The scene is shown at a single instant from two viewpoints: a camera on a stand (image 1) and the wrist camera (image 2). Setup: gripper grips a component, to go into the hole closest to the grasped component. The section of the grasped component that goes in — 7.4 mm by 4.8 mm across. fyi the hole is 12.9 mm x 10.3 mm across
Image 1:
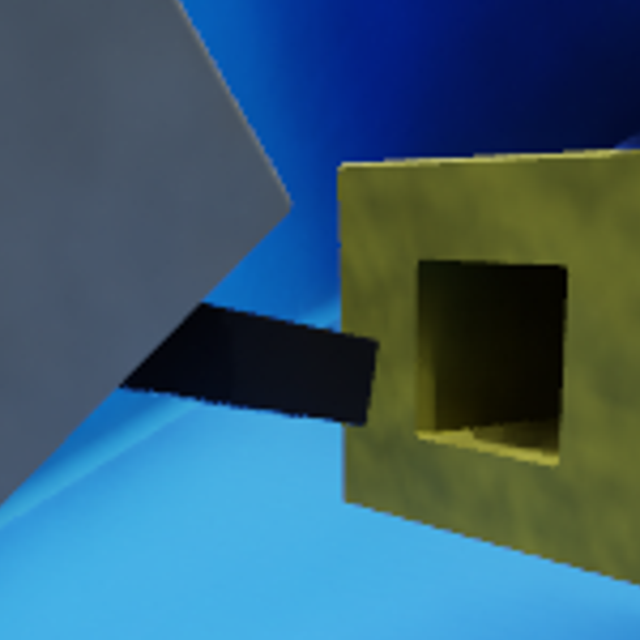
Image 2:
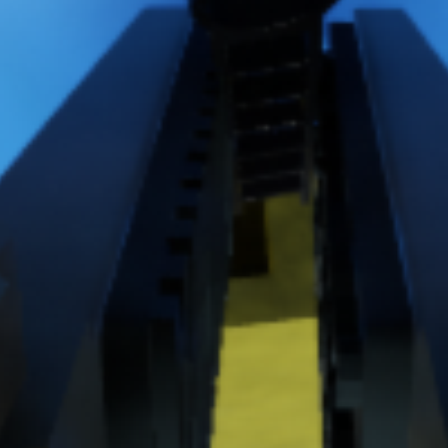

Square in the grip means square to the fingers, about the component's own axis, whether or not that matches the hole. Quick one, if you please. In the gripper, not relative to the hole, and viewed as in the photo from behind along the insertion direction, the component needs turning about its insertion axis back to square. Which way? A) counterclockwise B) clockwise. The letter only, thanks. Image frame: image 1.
B
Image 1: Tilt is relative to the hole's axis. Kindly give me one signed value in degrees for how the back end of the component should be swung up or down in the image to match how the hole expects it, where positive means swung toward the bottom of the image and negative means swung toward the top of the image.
+13°
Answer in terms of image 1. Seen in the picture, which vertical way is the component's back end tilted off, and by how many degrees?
Up, 13°
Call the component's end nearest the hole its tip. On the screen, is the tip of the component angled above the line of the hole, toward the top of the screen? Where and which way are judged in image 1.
No
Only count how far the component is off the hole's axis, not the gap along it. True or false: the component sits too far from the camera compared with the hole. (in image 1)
True
